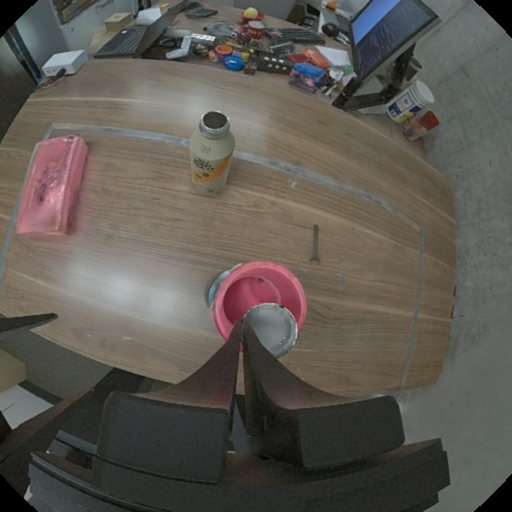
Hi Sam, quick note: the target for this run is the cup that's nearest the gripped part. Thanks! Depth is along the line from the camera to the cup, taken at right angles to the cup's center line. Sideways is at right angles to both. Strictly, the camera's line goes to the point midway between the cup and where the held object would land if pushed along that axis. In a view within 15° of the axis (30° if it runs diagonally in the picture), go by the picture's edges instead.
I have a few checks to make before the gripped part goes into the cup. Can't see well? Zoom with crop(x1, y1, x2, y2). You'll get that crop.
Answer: crop(160, 220, 380, 440)
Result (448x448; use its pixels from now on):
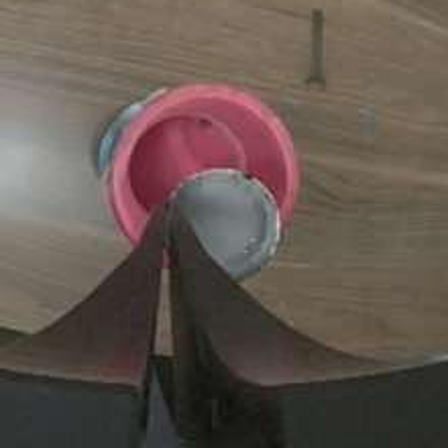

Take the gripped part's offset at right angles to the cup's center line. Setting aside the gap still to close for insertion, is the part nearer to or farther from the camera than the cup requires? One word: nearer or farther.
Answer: farther

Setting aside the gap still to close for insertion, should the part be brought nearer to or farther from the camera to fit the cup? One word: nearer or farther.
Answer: nearer

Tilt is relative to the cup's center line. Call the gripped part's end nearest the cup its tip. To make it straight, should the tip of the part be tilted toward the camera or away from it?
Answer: The tip should be tilted 8° toward the camera.

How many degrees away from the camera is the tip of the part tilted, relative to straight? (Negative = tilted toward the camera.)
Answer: 8°
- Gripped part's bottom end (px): (215, 221)
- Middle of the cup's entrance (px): (209, 182)
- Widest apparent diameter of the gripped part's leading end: 107 px
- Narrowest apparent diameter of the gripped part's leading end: 103 px
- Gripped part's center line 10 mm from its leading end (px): (219, 225)
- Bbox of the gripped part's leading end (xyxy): [162, 168, 267, 272]
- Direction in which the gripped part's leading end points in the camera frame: [-0.09, 0.16, 0.98]

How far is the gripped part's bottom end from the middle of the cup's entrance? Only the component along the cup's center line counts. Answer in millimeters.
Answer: Hard to tell from this far: probably 2 to 20 mm. A closer look would help.
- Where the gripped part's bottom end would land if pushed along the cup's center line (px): (211, 217)
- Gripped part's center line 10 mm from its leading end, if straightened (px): (223, 227)
